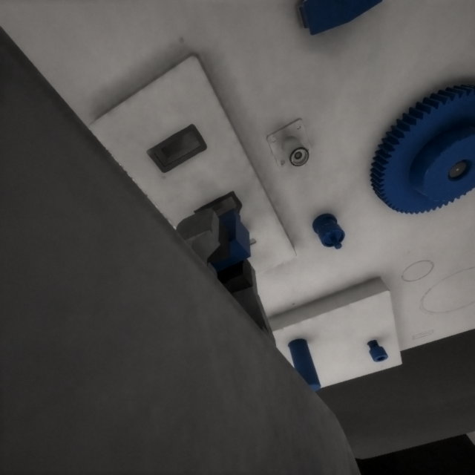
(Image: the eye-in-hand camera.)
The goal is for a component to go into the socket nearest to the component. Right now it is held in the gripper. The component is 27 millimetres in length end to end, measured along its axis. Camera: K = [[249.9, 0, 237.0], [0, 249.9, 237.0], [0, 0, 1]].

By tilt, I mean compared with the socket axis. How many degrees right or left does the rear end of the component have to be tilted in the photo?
5° right.
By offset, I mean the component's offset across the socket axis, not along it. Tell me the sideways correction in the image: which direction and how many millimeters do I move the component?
Left, 2 mm
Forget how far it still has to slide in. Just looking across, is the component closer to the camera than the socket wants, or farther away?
farther away
